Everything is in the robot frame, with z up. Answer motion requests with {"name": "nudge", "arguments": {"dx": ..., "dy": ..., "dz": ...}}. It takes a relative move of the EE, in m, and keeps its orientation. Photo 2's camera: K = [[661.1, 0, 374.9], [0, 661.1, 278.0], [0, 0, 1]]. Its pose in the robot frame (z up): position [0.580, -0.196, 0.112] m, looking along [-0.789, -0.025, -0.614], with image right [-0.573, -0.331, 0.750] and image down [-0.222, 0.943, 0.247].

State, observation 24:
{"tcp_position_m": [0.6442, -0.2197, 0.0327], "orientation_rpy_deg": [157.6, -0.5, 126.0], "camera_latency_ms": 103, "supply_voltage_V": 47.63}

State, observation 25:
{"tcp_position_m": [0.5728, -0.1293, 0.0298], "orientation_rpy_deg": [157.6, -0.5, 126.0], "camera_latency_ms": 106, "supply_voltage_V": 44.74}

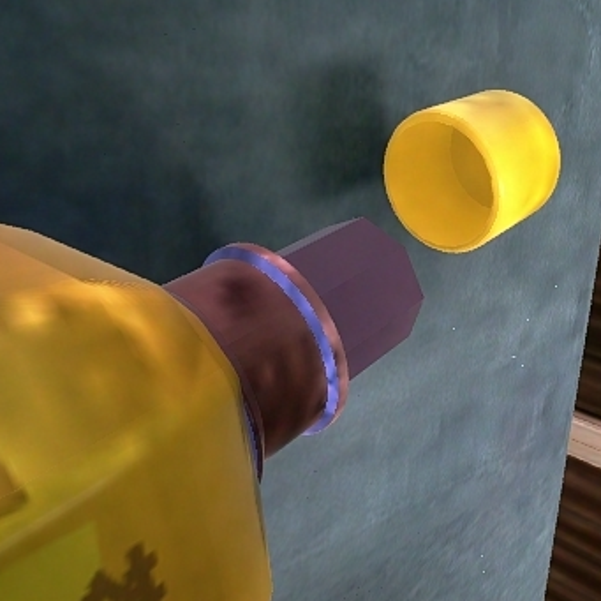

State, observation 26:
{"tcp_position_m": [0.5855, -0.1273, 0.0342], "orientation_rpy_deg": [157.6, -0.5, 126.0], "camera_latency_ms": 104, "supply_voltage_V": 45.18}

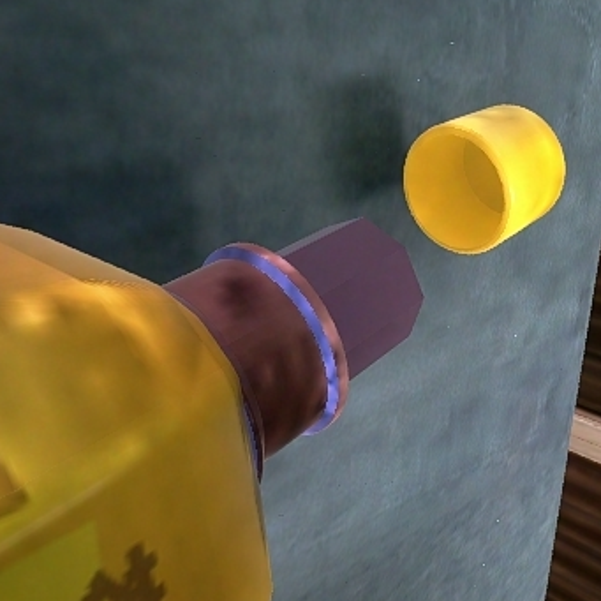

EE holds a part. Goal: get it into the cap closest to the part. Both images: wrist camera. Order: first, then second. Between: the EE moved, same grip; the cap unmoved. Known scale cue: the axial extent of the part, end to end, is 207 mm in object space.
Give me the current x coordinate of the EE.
0.5855 m
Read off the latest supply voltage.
45.18 V
